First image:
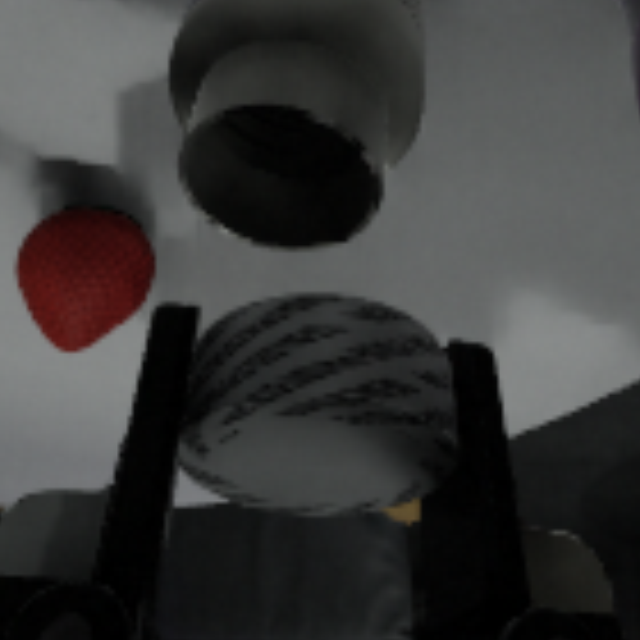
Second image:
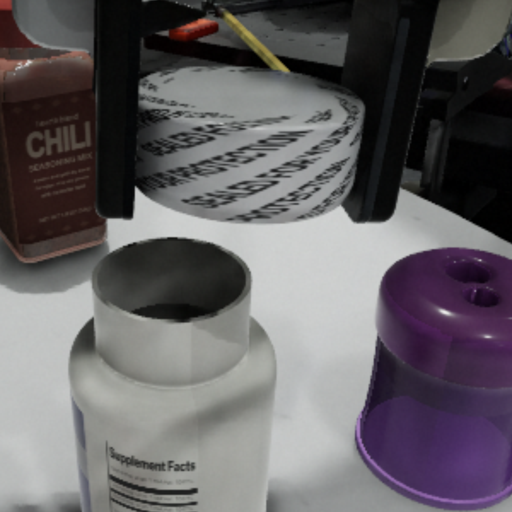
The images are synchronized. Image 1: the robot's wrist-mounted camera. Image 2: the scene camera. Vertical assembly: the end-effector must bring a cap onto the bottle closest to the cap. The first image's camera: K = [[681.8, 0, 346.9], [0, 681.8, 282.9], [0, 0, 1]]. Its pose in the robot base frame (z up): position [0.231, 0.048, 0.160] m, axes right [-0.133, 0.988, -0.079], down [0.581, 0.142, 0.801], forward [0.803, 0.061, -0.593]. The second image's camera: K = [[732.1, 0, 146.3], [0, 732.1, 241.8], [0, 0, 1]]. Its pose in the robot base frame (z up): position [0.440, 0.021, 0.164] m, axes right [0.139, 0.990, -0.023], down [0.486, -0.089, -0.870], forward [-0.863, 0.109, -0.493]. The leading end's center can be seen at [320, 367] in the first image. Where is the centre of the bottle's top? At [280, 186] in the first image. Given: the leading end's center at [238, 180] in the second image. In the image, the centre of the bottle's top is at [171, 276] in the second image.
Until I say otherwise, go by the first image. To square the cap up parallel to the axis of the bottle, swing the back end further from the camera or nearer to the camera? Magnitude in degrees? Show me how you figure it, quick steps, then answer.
Leading end at [320, 367]
10 mm back along its center line: [318, 426]
If it were straight, that would be at [313, 427]
The difference has a component of 1.4 px nearer to the camera
At about 2.91 px/mm, that's 1.4 / 2.91 = 0.5 mm
Its back end leans asin(0.5 / 10) = 3° that way, so its leading end points further from the camera
=> Further, 3°

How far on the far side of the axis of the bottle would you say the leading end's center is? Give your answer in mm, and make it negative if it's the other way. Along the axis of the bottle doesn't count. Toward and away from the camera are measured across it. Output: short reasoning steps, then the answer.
The first image: leading end at [320, 367], bottle at [280, 186]
The second image: leading end at [238, 180], bottle at [171, 276]
Let g be the gap along the axis, d the offset away from the first image's camera, and s the offset to the right in the first image
s ≈ 10.6 mm
In the first image it looks 25.9 mm out along the axis: 0.72 g + 0.69 d - 0.04 s = 25.9
In the second image it looks 17.2 mm out along the axis: 0.85 g - 0.53 d + 0.08 s = 17.2
Solving: g = 26.1 mm, d = 11.0 mm
=> 11.0

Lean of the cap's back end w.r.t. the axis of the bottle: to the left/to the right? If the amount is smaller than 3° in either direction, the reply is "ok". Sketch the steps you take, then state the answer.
Leading end at [320, 367]
10 mm back along its center line: [318, 426]
If it were straight, that would be at [313, 427]
The difference has a component of 4.5 px to the right
At about 6.85 px/mm, that's 4.5 / 6.85 = 0.7 mm
Its back end leans asin(0.7 / 10) = 4° that way, so its leading end points to the left
=> Right
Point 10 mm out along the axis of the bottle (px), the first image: [271, 233]
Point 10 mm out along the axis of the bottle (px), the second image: [171, 234]
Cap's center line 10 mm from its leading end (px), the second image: [243, 126]
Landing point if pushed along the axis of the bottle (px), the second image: [232, 300]
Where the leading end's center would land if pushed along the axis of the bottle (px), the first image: [335, 238]

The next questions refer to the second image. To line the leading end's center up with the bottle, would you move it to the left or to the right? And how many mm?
Left, 12.6 mm
